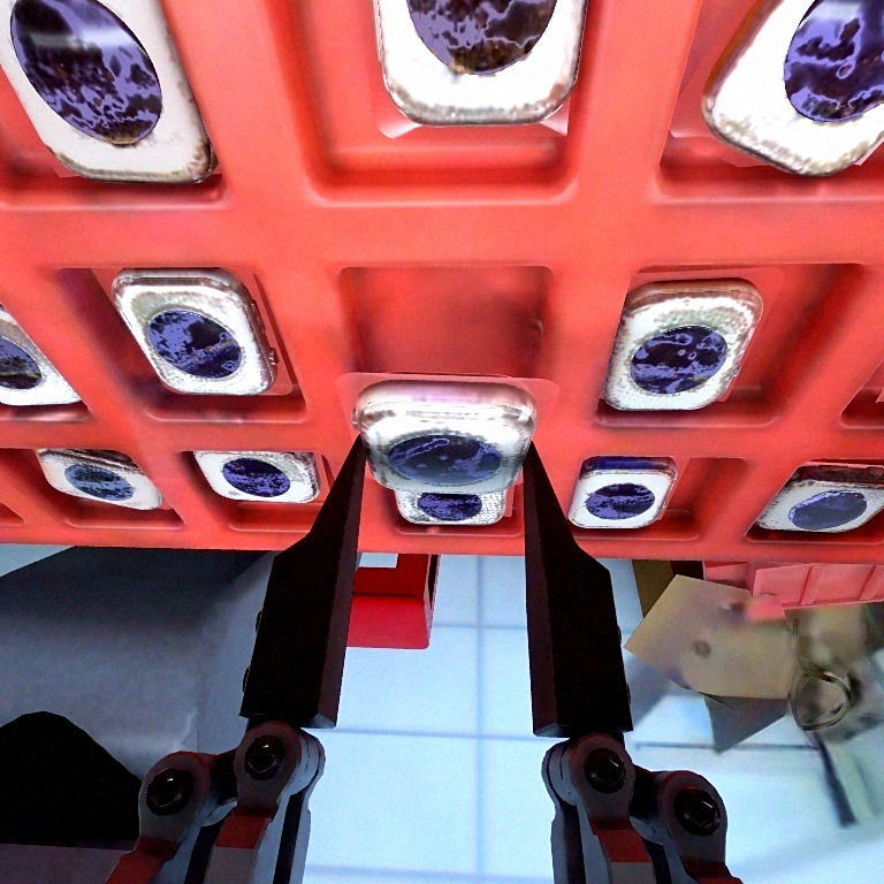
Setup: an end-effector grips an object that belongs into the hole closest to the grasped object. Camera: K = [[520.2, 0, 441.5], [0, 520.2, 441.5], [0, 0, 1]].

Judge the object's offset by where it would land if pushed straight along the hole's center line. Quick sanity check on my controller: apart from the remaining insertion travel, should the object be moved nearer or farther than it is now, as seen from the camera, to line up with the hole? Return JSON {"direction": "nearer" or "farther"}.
{"direction": "farther"}
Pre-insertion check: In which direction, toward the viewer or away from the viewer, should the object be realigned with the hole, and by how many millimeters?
Away from the viewer, 5.9 mm
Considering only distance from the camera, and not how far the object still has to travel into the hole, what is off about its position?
It is too close to the camera
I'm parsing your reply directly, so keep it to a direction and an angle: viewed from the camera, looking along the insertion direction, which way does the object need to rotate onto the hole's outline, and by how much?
counterclockwise 3.7°
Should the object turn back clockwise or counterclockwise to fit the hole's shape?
counterclockwise
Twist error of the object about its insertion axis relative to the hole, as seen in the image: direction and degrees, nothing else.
clockwise 3.7°
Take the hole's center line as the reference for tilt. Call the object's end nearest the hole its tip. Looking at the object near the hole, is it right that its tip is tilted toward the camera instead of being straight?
Yes
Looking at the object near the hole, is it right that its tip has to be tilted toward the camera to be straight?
No
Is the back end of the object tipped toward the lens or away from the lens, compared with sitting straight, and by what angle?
Away from the lens, 11.3°
